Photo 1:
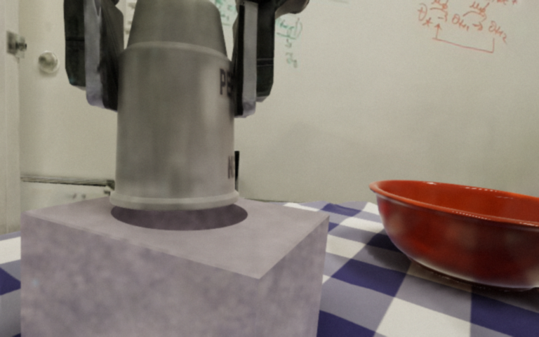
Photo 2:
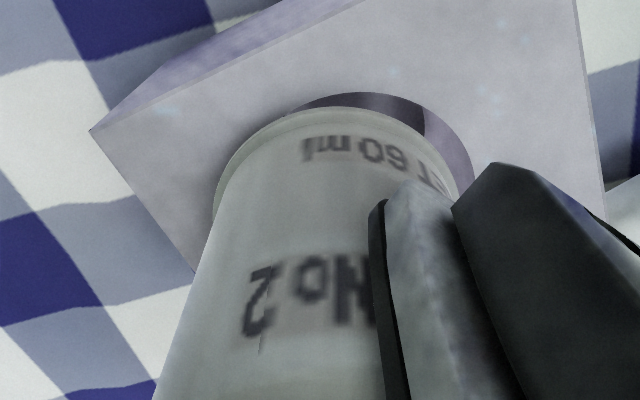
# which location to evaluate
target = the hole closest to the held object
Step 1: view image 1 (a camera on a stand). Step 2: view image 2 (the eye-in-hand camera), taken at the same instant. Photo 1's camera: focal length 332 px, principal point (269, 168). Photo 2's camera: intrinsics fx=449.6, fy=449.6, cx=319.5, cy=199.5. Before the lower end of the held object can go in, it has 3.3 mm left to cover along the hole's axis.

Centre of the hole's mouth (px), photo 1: (182, 210)
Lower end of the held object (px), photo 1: (177, 199)
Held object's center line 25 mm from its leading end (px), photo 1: (178, 131)
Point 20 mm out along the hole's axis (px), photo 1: (185, 156)
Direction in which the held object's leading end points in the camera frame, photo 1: [-0.03, 1.00, 0.07]
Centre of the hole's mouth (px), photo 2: (354, 212)
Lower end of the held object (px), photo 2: (335, 222)
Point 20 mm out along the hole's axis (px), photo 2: (370, 276)
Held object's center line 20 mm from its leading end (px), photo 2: (337, 293)
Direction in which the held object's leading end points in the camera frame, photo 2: [0.02, -0.50, 0.87]
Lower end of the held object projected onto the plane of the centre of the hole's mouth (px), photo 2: (334, 213)
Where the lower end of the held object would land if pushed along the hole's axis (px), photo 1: (177, 207)
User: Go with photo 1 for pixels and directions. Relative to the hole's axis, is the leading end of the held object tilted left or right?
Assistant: Right
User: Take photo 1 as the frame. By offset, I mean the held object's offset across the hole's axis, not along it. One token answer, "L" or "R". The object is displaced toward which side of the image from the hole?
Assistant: L
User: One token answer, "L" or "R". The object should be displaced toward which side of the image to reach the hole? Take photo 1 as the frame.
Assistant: R
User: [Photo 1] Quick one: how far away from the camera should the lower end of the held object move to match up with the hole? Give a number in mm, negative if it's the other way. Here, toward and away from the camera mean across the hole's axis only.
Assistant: -3.5
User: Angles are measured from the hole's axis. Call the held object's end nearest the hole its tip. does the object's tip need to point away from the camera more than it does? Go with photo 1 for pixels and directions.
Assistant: yes
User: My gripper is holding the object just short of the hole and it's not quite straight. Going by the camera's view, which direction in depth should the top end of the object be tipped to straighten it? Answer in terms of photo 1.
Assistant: Toward the camera
